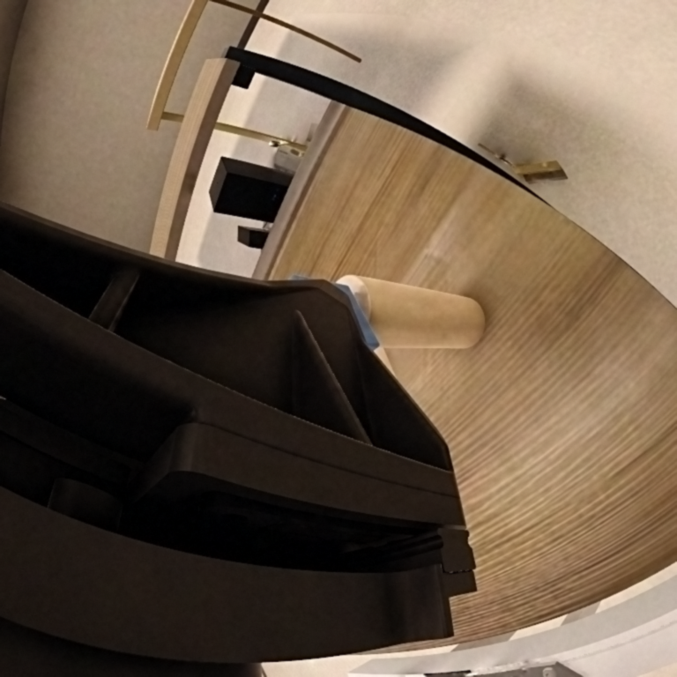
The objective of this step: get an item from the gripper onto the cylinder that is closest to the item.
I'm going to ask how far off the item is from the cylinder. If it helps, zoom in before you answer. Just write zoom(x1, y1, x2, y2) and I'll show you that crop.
zoom(220, 230, 420, 430)
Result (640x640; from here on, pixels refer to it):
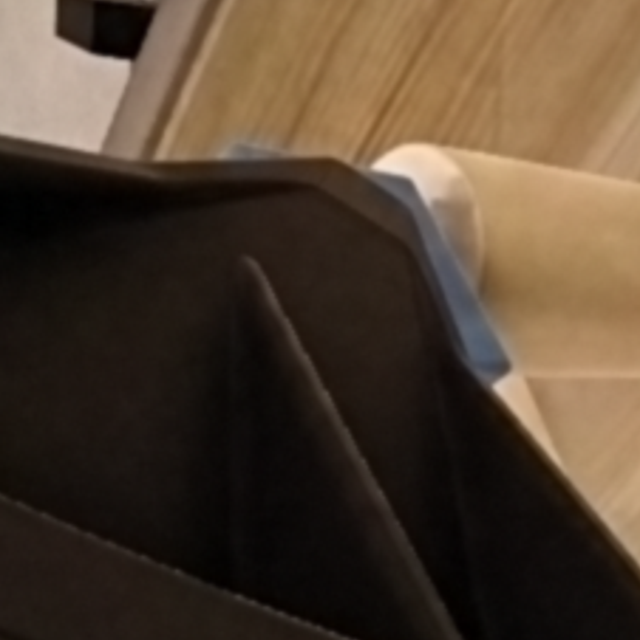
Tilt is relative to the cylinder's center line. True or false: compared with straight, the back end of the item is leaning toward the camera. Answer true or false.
true
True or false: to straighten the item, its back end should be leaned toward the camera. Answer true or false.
false
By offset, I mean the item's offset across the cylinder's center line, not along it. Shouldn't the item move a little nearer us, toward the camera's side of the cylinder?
No
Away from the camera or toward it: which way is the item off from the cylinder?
toward
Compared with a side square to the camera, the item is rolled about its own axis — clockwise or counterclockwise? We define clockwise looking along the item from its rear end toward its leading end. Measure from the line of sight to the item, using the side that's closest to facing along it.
Counterclockwise
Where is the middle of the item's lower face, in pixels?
(374, 337)
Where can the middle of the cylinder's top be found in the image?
(400, 258)
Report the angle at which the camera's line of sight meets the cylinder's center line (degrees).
52°
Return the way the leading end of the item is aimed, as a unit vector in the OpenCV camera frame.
[0.61, 0.01, 0.79]
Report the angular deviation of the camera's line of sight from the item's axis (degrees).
38°
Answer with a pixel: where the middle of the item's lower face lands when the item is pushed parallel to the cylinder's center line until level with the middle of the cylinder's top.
(423, 339)
